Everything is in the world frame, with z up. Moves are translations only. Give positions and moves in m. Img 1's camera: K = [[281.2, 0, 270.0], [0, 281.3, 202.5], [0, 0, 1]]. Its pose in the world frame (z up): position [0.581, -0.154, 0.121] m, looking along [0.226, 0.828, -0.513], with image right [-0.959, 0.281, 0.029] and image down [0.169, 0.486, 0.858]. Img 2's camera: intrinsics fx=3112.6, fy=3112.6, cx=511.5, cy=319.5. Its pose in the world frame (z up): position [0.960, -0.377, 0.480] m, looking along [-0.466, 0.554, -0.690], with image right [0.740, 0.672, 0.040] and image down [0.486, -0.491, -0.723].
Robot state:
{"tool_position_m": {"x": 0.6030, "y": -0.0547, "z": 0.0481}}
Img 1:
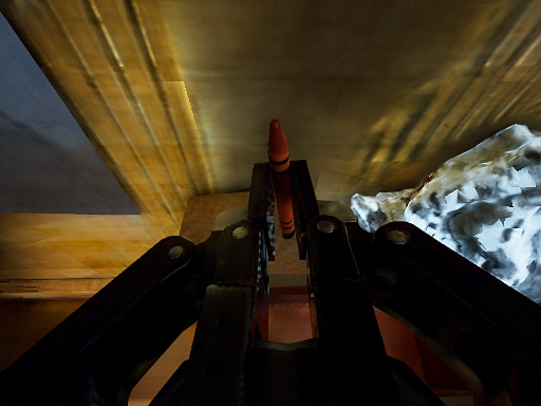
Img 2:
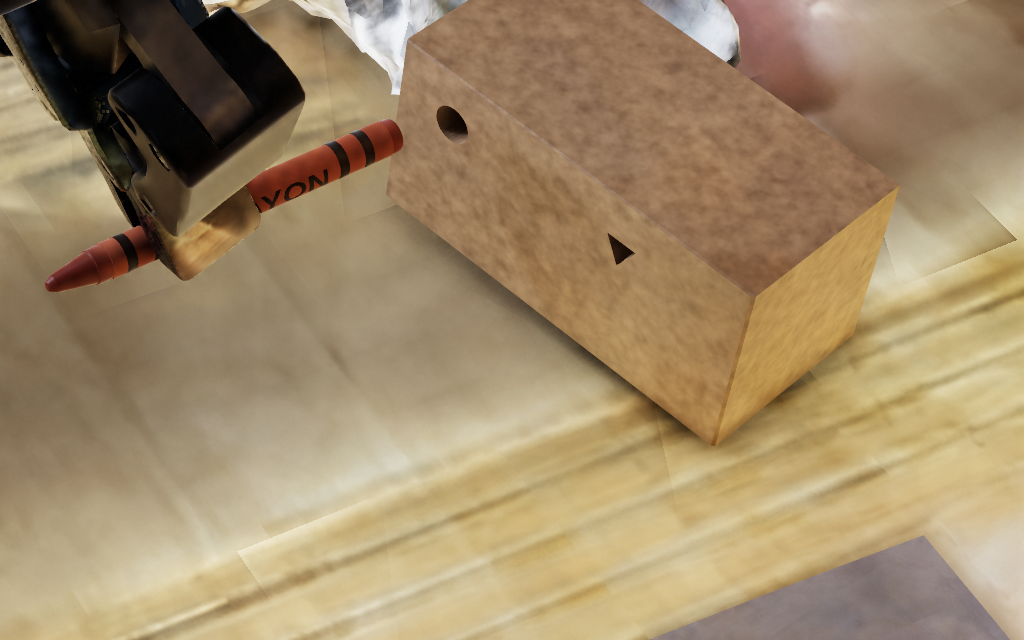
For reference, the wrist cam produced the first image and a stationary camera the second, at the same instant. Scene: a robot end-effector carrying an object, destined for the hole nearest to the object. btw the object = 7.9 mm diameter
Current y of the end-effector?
-0.0547 m
